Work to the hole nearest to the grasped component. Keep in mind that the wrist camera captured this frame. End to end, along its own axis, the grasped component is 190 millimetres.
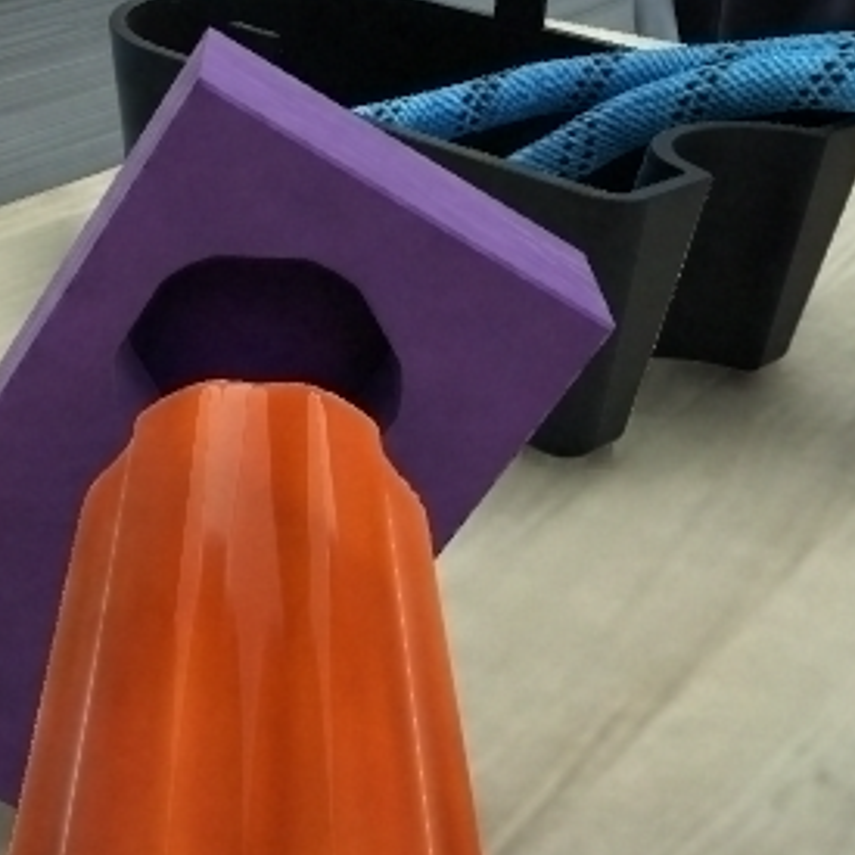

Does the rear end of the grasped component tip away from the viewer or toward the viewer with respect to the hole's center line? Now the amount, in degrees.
0°
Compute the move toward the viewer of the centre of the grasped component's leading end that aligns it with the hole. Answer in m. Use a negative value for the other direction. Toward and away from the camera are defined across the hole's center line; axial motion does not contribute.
-0.0086
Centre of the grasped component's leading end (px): (253, 506)
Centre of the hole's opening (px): (256, 384)
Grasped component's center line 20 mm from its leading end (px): (250, 636)
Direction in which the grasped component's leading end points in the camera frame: [0.04, -0.36, 0.93]
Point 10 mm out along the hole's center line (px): (255, 424)
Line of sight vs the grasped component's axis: 30°
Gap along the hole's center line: 0.0423 m
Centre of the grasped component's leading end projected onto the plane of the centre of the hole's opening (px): (262, 314)
